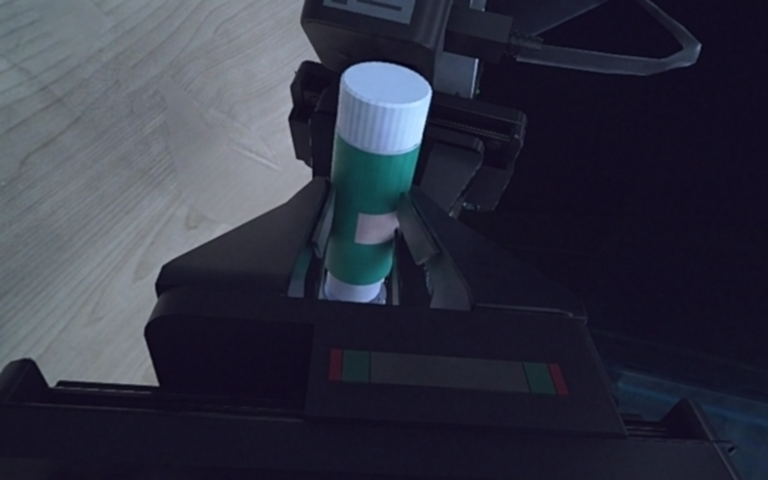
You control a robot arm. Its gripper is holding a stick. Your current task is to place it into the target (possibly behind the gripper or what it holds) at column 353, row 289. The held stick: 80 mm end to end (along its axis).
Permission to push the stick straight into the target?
Not yet. Move the stick 2 mm toward the viewer. Then guide it straight in.
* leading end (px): [354, 282]
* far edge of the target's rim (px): [357, 268]
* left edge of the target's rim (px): [325, 284]
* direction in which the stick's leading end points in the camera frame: [-0.15, 0.71, 0.69]
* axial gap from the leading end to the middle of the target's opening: 2 mm
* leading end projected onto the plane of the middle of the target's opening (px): [353, 285]
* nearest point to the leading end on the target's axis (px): [354, 286]
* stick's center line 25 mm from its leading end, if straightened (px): [362, 234]
